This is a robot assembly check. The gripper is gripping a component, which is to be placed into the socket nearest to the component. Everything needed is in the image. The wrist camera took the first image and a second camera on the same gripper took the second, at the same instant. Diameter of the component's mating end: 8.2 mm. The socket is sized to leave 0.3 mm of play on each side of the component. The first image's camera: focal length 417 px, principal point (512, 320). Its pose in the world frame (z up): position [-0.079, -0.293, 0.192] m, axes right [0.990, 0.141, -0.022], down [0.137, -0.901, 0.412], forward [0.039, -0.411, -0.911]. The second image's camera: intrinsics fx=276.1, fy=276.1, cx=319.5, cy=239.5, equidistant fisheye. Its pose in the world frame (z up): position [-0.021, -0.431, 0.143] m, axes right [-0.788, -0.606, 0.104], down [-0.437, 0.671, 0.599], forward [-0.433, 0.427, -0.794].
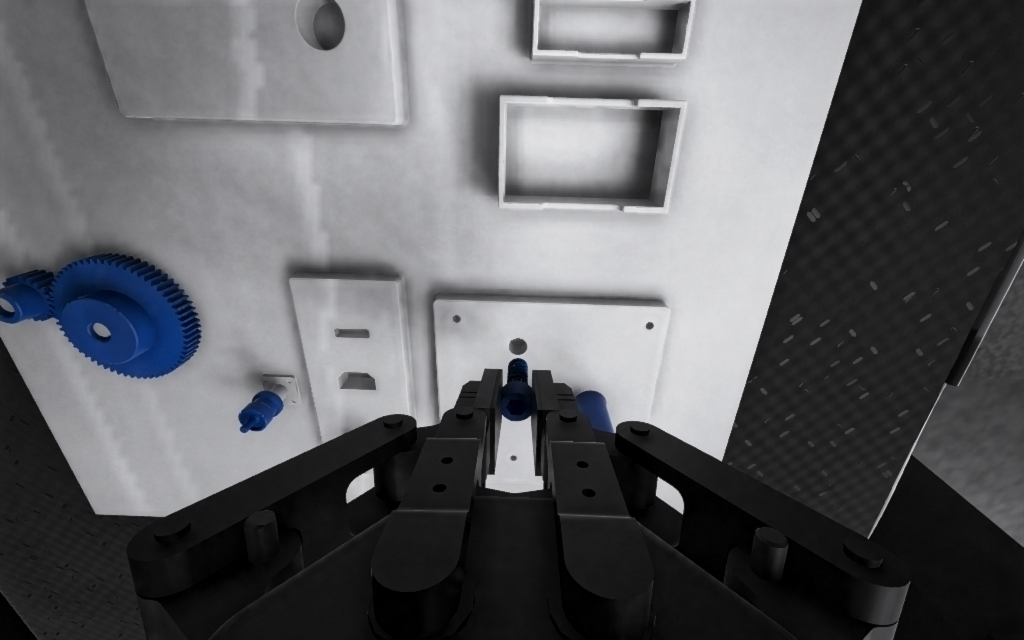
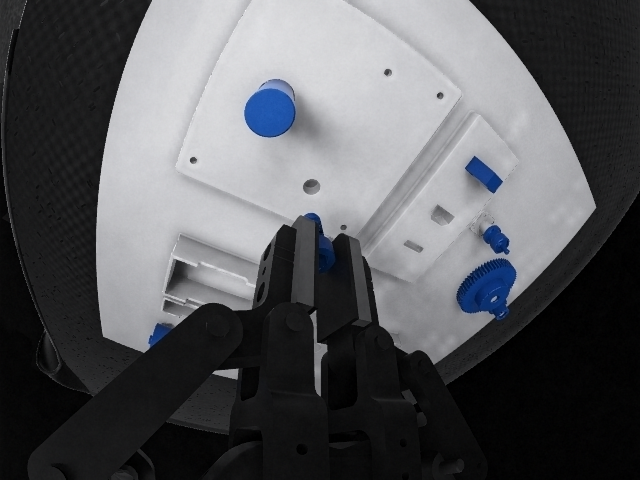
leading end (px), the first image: (517, 366)
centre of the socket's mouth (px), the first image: (517, 346)
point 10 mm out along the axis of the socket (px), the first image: (517, 357)
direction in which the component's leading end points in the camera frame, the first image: [0.03, -0.43, 0.90]
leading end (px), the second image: (311, 220)
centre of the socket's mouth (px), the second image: (311, 187)
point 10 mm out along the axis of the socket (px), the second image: (313, 196)
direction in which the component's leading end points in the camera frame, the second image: [-0.12, -0.59, 0.80]
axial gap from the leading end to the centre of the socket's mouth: 25.7 mm
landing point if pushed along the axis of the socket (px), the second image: (307, 193)
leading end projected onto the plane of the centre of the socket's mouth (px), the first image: (518, 338)
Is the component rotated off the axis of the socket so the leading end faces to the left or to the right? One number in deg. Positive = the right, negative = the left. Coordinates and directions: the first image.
0
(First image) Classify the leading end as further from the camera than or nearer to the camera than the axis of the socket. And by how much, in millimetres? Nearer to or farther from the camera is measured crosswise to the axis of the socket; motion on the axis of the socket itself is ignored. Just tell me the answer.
nearer, 4.4 mm
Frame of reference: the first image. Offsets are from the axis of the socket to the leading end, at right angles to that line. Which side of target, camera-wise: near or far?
Near.
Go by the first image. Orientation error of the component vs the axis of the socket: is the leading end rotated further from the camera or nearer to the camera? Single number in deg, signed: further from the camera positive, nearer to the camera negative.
-1
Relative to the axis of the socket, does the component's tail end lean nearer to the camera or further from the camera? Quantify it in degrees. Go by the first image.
further, 1 degree
